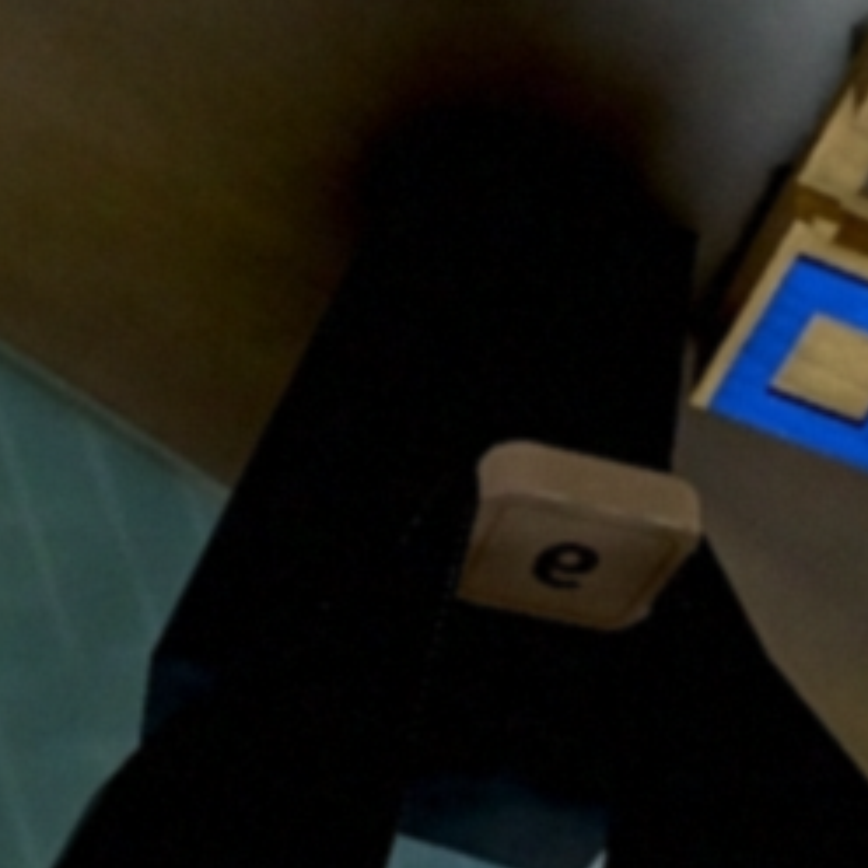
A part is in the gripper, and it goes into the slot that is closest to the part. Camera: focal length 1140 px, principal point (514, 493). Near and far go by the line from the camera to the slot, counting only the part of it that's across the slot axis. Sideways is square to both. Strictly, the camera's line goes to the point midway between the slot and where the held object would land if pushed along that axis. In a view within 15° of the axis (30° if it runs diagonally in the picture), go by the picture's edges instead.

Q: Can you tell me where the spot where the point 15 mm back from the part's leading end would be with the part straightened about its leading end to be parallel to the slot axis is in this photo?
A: (570, 525)
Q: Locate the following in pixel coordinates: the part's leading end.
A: (534, 593)
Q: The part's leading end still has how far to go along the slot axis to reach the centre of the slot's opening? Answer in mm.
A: 1.7 mm
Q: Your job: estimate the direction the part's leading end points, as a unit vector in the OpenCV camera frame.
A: [-0.28, 0.54, 0.79]
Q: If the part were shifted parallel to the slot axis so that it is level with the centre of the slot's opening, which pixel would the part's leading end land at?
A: (531, 601)
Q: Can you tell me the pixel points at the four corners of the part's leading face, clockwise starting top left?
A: (451, 552), (618, 588), (617, 635), (446, 599)
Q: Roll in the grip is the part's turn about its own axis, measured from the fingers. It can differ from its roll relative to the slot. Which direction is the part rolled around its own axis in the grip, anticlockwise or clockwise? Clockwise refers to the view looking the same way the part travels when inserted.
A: anticlockwise
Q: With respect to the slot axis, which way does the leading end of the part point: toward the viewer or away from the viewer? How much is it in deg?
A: away, 8°
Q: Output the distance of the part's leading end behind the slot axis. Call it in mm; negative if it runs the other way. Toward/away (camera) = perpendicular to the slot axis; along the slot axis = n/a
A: 1.9
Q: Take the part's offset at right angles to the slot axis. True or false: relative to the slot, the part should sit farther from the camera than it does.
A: False
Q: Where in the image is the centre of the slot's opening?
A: (513, 604)
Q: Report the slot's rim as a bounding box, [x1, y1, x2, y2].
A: [408, 549, 613, 660]
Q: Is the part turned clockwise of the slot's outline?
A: No.
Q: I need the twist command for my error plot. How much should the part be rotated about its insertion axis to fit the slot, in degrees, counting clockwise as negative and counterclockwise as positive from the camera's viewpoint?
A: -8°
